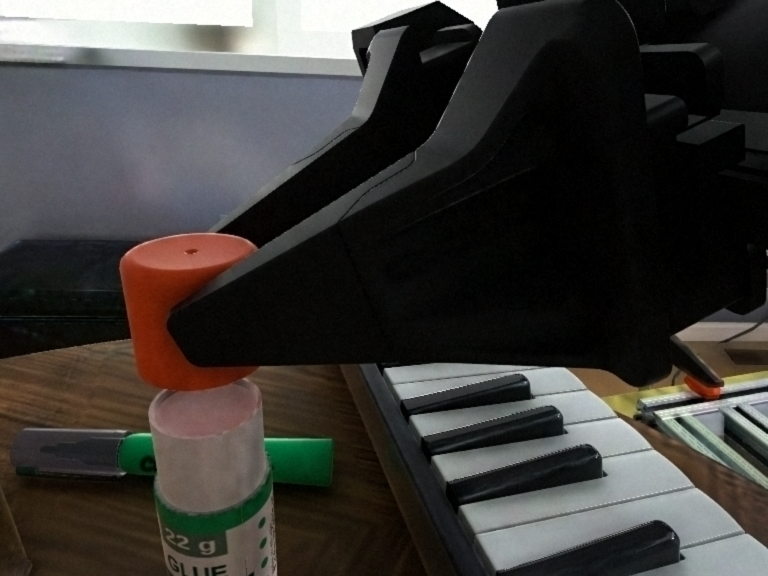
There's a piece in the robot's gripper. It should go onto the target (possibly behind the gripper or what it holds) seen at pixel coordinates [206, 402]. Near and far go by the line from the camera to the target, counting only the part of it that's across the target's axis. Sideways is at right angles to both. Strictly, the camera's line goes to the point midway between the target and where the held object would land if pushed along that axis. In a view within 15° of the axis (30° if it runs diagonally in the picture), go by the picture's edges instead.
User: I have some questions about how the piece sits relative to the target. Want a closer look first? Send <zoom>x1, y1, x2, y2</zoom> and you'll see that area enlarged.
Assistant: <zoom>80, 180, 410, 510</zoom>
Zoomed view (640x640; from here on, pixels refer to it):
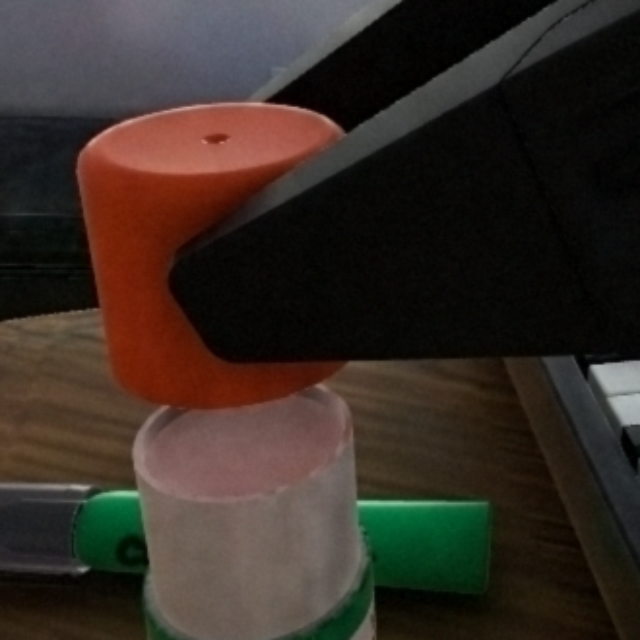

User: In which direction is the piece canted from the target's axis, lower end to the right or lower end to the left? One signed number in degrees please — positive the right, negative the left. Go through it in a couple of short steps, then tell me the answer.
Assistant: Lower end at (242, 342)
20 mm back along its center line: (220, 168)
If it were straight, that would be at (224, 170)
The difference has a component of 4.0 px to the left
At about 10.66 px/mm, that's 4.0 / 10.66 = 0.4 mm
Its tail end leans asin(0.4 / 20) = 1° that way, so its lower end points to the right
So: +1

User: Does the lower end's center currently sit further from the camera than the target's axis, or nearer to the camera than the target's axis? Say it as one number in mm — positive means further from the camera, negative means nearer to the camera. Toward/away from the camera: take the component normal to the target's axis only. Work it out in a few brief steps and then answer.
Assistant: Lower end at (242, 342), target at (245, 432)
Gap along the axis ≈ 10.3 mm
Pushed straight on, it lands at (250, 421)
Its miss has a component of 10.0 px further from the camera
Scale that way ≈ 5.32 px/mm
Offset = 10.0 / 5.32 = 1.9 mm
So: +1.9

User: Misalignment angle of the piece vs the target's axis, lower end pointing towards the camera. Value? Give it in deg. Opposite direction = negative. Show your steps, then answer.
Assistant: Lower end at (242, 342)
20 mm back along its center line: (220, 168)
If it were straight, that would be at (224, 170)
The difference has a component of 2.6 px further from the camera
At about 3.77 px/mm, that's 2.6 / 3.77 = 0.7 mm
Its tail end leans asin(0.7 / 20) = 2° that way, so its lower end points nearer to the camera
So: +2

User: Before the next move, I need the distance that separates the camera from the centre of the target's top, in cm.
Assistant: 12.1 cm

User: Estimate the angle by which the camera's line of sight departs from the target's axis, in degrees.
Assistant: 54°

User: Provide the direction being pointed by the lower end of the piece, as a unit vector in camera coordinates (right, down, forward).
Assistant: [-0.02, 0.92, 0.39]
